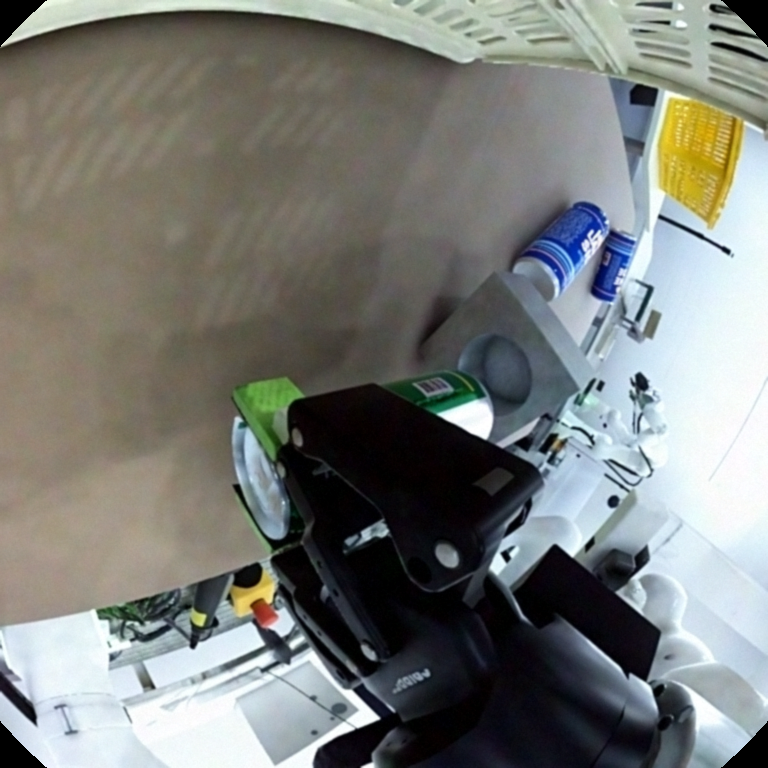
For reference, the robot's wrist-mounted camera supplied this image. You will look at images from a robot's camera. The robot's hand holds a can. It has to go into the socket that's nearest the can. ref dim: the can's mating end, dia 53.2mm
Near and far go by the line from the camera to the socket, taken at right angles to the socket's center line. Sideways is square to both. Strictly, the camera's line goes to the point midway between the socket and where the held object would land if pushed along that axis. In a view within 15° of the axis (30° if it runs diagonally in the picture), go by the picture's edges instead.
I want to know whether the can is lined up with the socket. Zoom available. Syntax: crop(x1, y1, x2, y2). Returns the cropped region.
crop(240, 190, 620, 570)
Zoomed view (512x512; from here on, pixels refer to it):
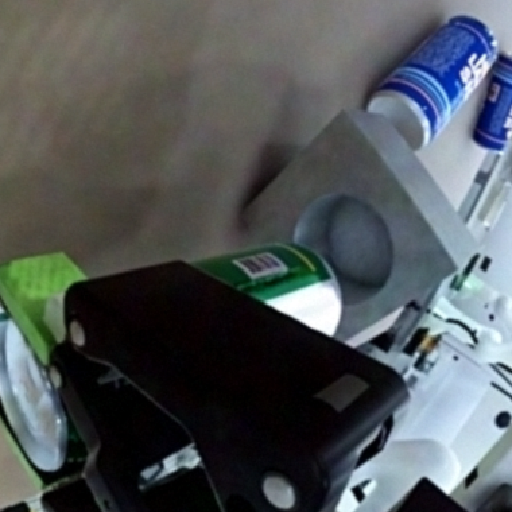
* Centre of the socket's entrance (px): (340,250)
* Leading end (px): (298,296)
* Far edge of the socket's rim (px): (299,269)
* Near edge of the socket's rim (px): (387,227)
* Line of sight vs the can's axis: 39 degrees
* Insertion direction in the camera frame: [0.71, -0.20, 0.68]
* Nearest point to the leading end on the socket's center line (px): (307,263)
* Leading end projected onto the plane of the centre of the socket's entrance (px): (331,280)

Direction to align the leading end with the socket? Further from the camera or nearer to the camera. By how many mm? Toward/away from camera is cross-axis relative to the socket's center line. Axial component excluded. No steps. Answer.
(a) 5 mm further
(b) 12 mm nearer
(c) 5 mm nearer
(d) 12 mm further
b

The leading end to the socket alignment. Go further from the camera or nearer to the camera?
Nearer

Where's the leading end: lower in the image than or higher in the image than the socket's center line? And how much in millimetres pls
12 mm lower

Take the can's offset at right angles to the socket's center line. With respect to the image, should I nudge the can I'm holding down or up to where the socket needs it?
up

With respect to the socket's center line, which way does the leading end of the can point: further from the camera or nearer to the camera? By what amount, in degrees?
2 degrees nearer

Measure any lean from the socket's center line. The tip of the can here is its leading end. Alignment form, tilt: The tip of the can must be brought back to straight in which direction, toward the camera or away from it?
The tip must be brought back 2° away from the camera.

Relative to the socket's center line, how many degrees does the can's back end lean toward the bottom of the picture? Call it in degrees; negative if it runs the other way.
-4
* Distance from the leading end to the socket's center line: 17 mm
